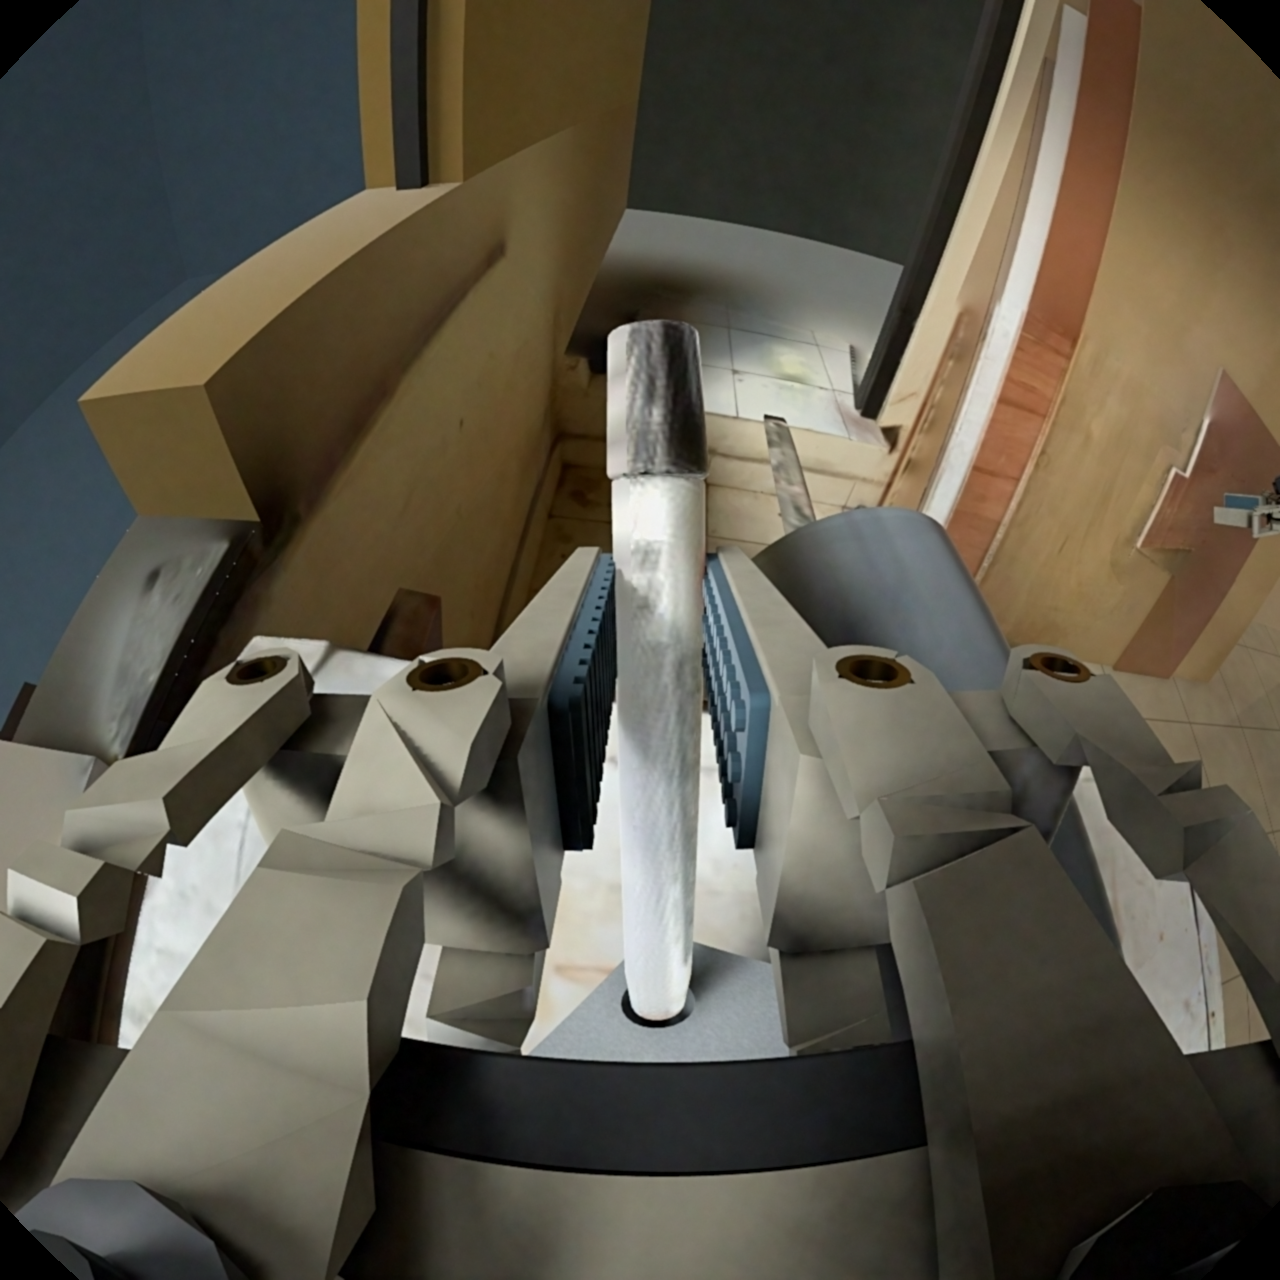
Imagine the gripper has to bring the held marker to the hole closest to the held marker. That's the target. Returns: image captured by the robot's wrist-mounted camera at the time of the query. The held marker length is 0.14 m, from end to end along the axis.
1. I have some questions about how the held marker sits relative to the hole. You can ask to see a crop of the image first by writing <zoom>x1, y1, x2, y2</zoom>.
<zoom>540, 800, 790, 1050</zoom>
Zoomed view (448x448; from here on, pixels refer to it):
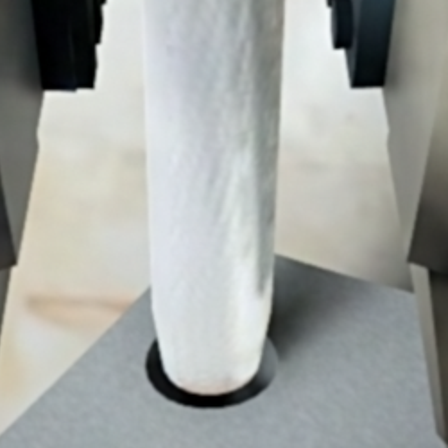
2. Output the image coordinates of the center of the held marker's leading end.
(209, 362)
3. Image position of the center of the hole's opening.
(209, 359)
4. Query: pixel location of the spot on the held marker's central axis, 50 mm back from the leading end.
(210, 51)
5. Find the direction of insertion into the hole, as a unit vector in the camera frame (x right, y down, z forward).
[0.03, 0.98, 0.20]
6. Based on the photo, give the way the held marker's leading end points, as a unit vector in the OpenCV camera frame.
[0.01, 0.98, 0.21]
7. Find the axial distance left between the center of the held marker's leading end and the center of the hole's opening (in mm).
1.4 mm
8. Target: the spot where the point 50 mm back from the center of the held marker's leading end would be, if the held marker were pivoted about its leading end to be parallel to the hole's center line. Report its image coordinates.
(202, 49)
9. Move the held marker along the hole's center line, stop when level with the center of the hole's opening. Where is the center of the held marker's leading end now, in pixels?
(209, 369)
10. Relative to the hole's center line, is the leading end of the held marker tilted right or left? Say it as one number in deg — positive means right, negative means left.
-1
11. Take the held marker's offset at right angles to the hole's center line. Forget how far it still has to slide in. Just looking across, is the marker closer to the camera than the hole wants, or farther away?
closer
